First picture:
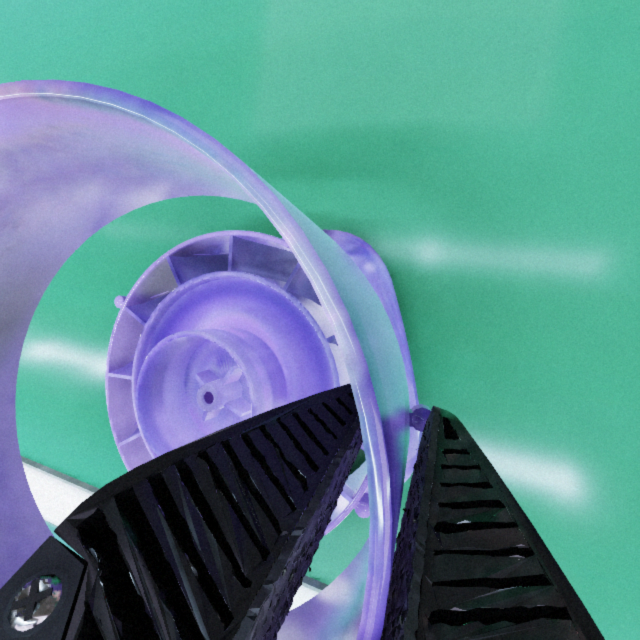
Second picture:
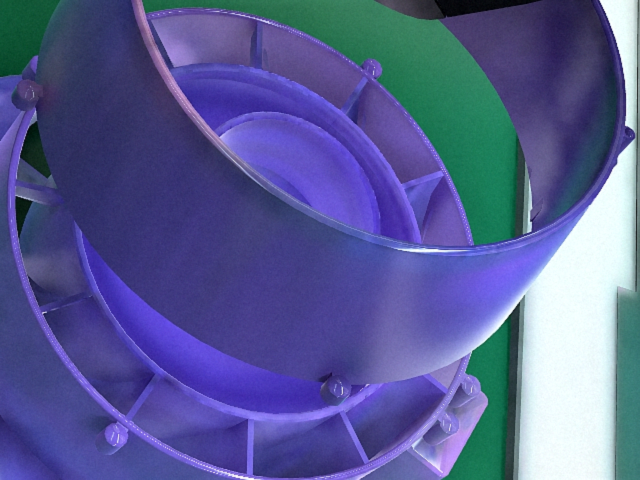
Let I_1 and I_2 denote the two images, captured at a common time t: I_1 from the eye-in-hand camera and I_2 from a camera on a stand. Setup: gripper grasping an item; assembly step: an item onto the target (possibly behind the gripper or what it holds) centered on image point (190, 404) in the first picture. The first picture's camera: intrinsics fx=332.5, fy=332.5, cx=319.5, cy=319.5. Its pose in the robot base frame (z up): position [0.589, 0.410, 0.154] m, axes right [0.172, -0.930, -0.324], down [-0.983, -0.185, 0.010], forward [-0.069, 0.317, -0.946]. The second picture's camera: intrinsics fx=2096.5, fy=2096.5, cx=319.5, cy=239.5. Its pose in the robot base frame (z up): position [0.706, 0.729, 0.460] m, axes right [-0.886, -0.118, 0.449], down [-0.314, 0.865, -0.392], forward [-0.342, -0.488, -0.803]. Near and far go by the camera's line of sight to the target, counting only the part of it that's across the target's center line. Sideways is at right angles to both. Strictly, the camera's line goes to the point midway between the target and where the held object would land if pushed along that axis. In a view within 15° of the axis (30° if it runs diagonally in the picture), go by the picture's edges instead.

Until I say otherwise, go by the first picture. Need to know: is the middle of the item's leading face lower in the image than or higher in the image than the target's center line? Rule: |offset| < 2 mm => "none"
none

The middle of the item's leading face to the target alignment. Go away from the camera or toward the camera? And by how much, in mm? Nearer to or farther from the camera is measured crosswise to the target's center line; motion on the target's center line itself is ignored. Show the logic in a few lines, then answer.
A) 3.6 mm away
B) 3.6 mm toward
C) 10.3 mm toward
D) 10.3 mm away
The first picture: leading end at [183, 405], target at [190, 404]
The second picture: leading end at [298, 141], target at [288, 205]
Let g be the gap along the axis, d the offset away from the first picture's camera, and s the offset downward in the first picture
s ≈ -0.5 mm
In the first picture it looks 1.9 mm out along the axis: 0.67 g + 0.74 d = 1.9
In the second picture it looks 11.8 mm out along the axis: 0.6 g - 0.35 d + 0.72 s = 11.8
Solving: g = 14.2 mm, d = -10.3 mm
Final answer: D

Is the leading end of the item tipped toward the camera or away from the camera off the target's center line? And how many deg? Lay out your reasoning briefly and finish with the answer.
If it were straight, the item would be seen about 43° from end-on
It's seen about 35° from end-on
Its tail end leans 43 - 35 = 8° toward the camera, so its leading end points away from the camera
Final answer: 8 deg away
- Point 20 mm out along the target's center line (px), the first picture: [141, 421]
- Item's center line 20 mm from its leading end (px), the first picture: [130, 423]
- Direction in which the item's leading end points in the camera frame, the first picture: [0.20, 0.04, 0.98]
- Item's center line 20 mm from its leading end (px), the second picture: [332, 92]
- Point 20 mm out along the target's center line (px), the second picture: [326, 170]
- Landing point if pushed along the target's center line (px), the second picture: [271, 167]
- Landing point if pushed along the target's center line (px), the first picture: [214, 394]

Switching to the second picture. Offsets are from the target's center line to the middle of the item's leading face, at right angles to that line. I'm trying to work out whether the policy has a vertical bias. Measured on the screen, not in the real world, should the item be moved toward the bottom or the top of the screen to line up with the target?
Bottom

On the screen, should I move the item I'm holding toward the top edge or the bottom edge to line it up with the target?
bottom
